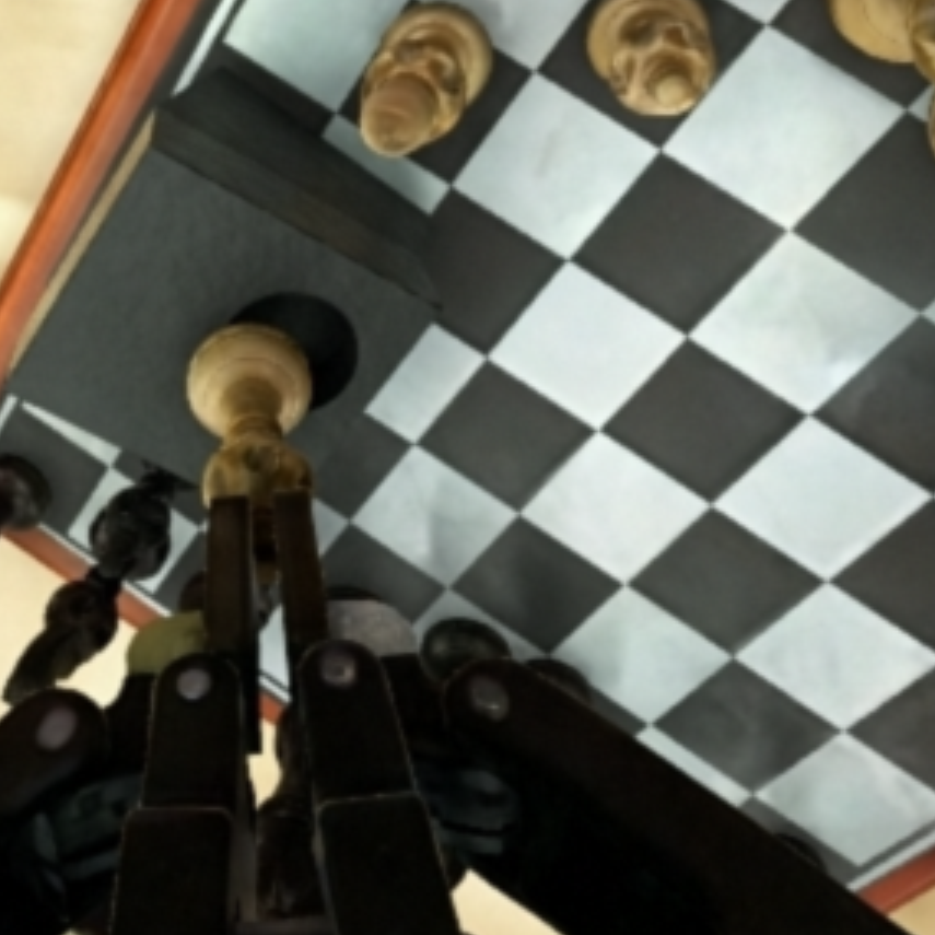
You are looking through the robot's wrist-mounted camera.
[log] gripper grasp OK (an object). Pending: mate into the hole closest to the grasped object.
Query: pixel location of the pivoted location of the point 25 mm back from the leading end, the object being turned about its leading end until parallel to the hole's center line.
[253, 437]
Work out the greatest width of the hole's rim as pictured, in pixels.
141 px
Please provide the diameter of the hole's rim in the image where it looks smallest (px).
122 px
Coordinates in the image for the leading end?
[248, 375]
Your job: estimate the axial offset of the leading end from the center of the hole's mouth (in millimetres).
6.6 mm
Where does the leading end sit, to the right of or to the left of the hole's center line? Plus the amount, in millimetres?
Left, 9.8 mm
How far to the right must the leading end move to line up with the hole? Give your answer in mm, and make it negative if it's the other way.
+9.8
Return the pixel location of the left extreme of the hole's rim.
[217, 362]
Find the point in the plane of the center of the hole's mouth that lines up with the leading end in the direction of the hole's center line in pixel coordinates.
[247, 361]
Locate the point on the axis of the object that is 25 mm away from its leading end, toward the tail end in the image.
[252, 433]
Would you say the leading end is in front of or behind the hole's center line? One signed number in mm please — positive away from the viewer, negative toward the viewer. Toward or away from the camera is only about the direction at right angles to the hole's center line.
+0.4
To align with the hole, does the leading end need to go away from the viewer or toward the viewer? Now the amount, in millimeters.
Toward, 0.4 mm
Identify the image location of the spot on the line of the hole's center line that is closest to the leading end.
[290, 369]
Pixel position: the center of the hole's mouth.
[288, 355]
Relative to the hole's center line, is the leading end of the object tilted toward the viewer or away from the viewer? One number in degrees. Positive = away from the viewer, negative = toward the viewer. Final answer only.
+2
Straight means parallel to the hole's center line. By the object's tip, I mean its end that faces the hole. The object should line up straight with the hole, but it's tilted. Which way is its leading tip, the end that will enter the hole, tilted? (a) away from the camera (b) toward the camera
a
